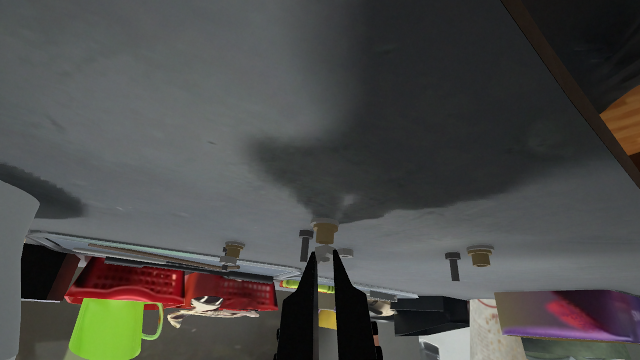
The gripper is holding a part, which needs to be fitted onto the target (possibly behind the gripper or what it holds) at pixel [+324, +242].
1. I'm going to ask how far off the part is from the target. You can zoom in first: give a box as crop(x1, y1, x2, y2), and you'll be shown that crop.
crop(280, 220, 380, 320)
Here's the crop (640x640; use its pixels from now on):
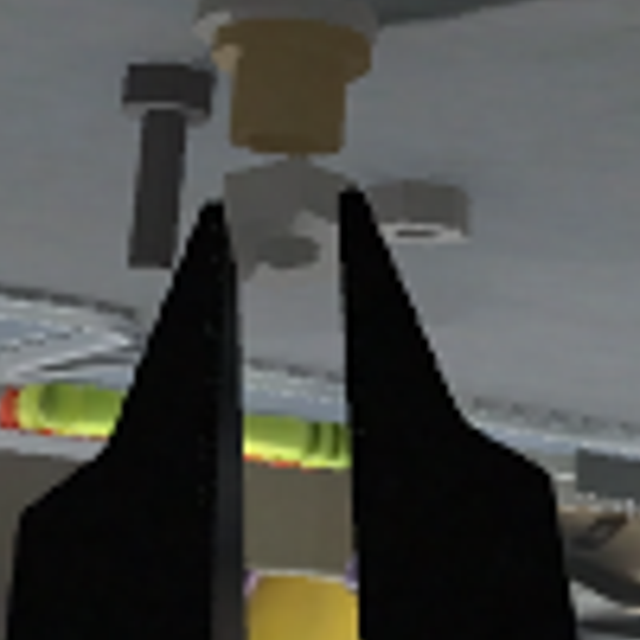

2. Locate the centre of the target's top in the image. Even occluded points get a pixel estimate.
(285, 143)

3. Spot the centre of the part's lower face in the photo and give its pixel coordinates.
(285, 199)

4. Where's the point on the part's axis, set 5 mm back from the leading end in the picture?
(287, 252)

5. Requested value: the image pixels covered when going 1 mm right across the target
11.7

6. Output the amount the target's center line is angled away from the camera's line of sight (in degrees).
77°

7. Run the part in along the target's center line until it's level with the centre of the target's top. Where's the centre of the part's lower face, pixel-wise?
(289, 143)

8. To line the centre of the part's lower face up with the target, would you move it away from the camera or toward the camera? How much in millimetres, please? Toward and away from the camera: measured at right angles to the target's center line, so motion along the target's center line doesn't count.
Hard to tell from this view: somewhere between 4.0 mm toward and 6.0 mm away. A closer look or another angle would help.

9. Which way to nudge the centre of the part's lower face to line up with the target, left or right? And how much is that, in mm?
Left, 0.3 mm

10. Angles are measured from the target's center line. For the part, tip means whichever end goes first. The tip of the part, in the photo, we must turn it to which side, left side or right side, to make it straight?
right

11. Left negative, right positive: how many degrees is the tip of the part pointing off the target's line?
-5°

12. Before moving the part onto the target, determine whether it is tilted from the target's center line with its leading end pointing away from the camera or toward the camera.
Away

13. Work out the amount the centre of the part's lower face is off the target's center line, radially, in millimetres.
0.3 mm
